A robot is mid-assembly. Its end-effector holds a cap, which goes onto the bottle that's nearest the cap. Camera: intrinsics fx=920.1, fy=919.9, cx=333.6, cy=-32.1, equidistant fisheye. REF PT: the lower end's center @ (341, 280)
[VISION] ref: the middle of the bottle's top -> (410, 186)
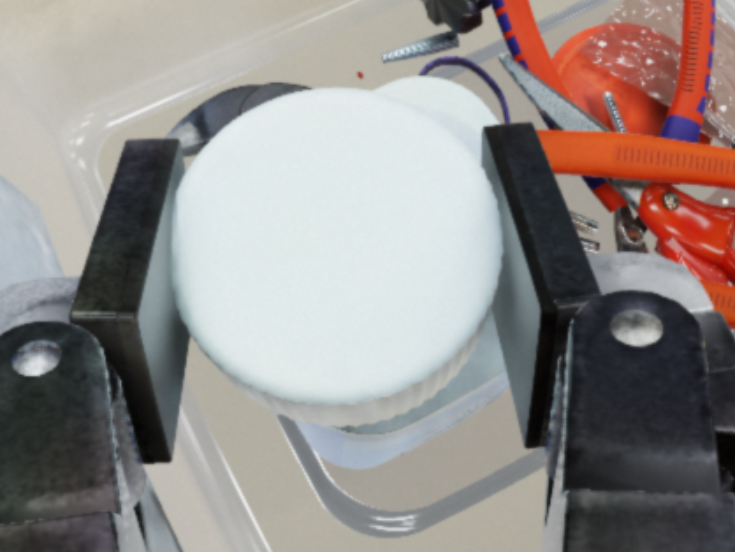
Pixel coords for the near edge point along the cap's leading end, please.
(318, 426)
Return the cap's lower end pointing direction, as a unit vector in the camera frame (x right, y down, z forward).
[0.06, 0.57, 0.82]
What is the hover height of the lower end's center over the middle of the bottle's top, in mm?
7
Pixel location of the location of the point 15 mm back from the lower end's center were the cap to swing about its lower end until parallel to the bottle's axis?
(342, 247)
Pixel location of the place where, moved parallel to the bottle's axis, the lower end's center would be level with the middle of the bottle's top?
(340, 294)
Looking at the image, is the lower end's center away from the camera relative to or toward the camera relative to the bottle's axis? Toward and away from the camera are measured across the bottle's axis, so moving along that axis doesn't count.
Toward
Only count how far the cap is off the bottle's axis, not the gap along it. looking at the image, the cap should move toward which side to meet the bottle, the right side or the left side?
the right side
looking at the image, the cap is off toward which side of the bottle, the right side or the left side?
the left side
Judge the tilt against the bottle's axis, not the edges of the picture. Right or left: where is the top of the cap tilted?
left
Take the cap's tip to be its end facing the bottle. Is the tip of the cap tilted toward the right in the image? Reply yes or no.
yes
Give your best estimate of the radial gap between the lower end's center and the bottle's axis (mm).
20
